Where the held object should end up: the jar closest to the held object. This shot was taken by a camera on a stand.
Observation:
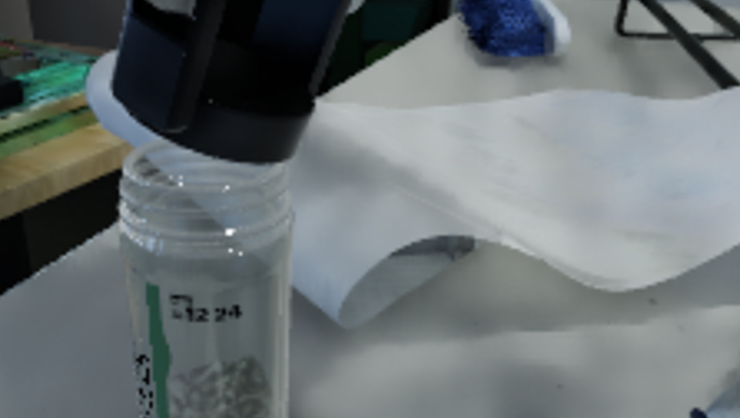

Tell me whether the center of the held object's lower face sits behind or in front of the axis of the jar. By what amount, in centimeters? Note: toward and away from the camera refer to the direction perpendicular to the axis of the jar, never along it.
Can't tell exactly from this view: probably between 0.2 cm in front and 0.8 cm behind. I'd look again from closer, or from another side.
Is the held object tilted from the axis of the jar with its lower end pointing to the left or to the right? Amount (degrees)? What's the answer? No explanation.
Left, 18.7 degrees
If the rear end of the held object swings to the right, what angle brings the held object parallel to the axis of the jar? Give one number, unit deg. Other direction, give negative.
-18.7
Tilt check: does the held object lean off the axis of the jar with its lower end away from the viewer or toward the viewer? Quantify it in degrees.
Away, 4.6 degrees
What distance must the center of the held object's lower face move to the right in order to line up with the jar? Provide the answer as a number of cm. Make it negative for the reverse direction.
-0.2
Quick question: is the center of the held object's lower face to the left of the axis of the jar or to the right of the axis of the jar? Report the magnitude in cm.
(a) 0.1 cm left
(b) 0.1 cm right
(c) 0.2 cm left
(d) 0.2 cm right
d
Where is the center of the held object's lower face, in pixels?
(209, 116)
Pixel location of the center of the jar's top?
(203, 158)
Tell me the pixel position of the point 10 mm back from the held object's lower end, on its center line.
(221, 81)
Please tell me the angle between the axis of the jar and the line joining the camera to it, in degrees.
69.4 degrees
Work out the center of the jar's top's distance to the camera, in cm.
20.5 cm
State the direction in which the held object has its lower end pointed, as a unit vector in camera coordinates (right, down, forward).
[-0.30, 0.77, 0.56]
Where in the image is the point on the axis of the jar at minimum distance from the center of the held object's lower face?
(202, 125)
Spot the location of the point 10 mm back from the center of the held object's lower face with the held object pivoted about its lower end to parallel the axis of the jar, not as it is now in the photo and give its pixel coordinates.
(208, 78)
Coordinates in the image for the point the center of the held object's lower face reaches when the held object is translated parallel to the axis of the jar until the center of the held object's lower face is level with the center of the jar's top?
(210, 149)
